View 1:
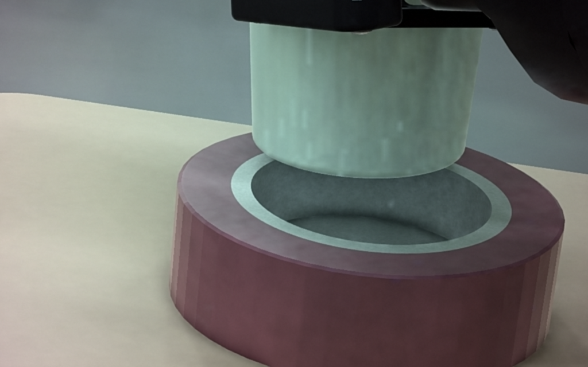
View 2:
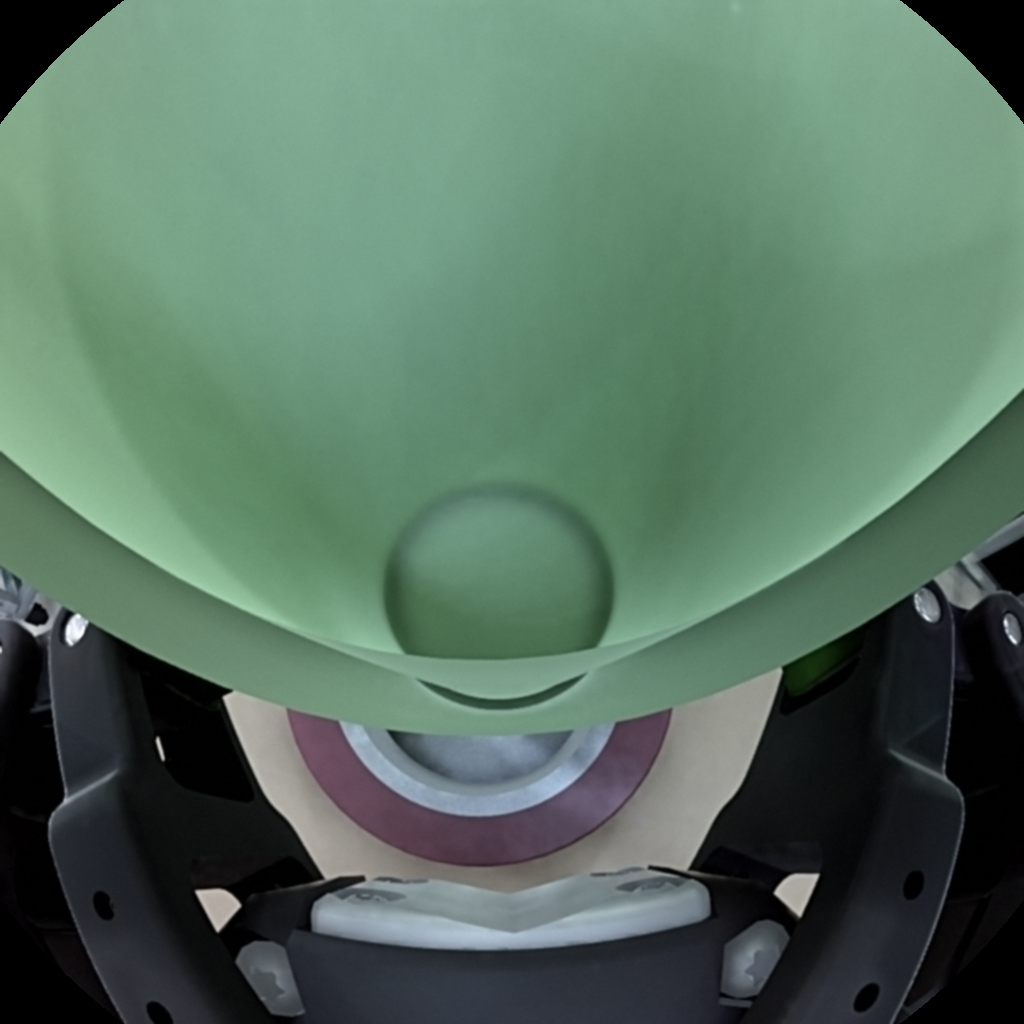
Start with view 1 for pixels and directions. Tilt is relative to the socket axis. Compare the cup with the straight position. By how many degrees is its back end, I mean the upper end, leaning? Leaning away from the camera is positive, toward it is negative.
+3°

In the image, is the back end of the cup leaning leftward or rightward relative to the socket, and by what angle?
Leftward, 3°

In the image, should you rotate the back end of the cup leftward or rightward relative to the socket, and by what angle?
Rightward, 3°

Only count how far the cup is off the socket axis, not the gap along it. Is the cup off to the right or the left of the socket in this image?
The left

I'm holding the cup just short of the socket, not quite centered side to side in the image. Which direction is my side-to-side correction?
Rightward.

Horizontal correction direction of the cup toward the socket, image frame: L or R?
R

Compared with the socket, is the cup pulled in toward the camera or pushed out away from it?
Pushed out

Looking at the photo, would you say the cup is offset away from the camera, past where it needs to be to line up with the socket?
Yes
